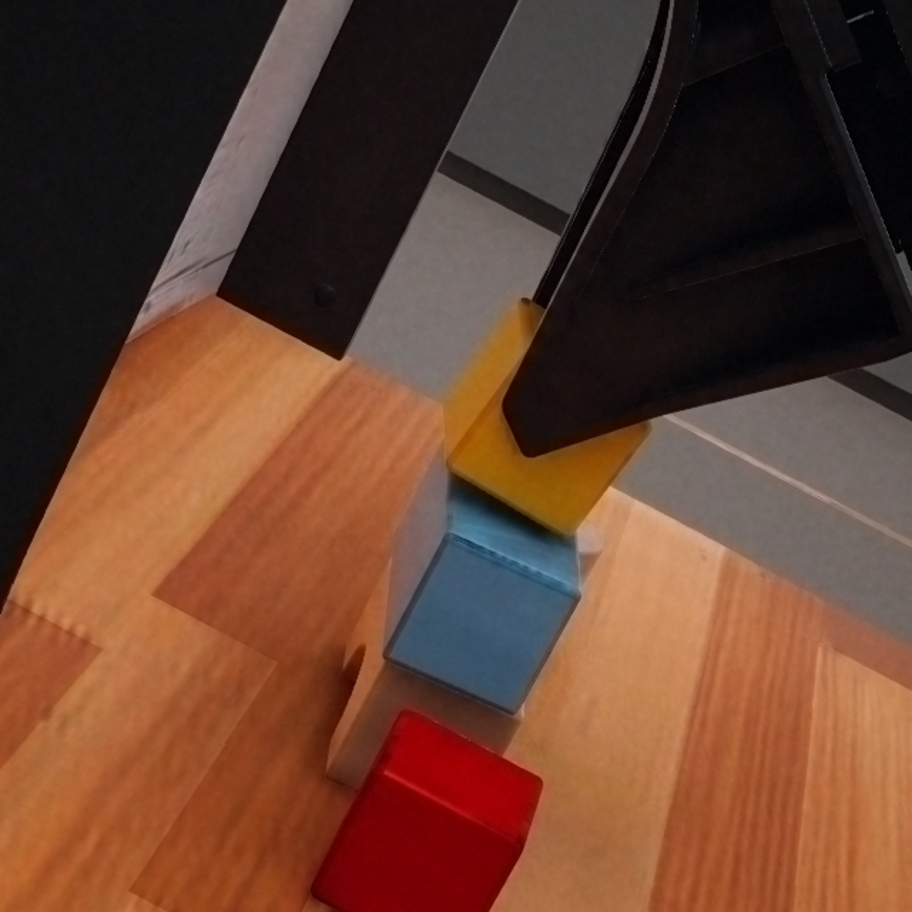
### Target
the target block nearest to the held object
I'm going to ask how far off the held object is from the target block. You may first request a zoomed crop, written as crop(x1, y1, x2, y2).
crop(370, 350, 700, 680)
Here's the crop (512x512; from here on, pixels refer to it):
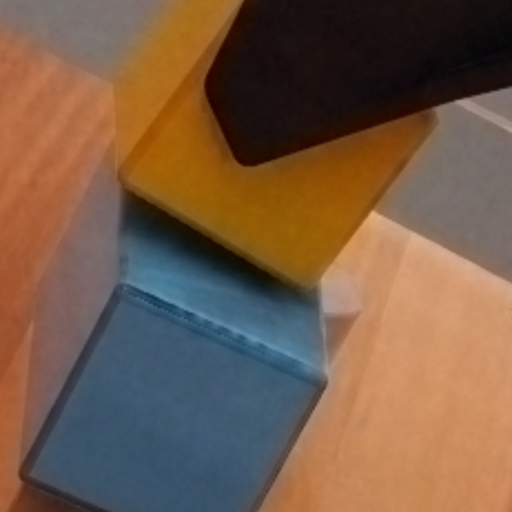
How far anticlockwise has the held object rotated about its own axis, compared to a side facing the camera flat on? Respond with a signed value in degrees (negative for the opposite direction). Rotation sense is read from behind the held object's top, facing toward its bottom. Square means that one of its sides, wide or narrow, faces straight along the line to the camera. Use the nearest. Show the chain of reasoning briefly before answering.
Across its bottom, its midline runs from (109, 133) to (299, 248)
Square to the camera, that would run from (112, 122) to (298, 260)
So it's rolled about 16° anticlockwise
So: 16
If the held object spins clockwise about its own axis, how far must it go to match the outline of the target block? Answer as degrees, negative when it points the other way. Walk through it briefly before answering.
Across its bottom, its midline runs from (109, 133) to (299, 248)
Matched to the target block, that would run from (109, 131) to (300, 251)
So it's rolled about 3° anticlockwise
So: 3
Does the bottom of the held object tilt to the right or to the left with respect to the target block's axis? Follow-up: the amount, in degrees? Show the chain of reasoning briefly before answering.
Bottom at (205, 191)
10 mm back along its center line: (250, 131)
If it were straight, that would be at (240, 125)
The difference has a component of 11.3 px to the right
At about 7.94 px/mm, that's 11.3 / 7.94 = 1.4 mm
Its top leans asin(1.4 / 10) = 8° that way, so its bottom points to the left
So: Left, 8°
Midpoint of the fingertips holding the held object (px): (225, 82)
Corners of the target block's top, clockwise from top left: (125, 107), (319, 195), (333, 381), (117, 284)
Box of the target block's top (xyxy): [117, 107, 333, 381]
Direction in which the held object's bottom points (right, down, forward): [-0.56, 0.76, 0.33]
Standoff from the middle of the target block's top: 4.4 mm
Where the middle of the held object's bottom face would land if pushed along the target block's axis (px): (190, 220)
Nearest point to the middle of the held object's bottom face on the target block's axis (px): (239, 208)
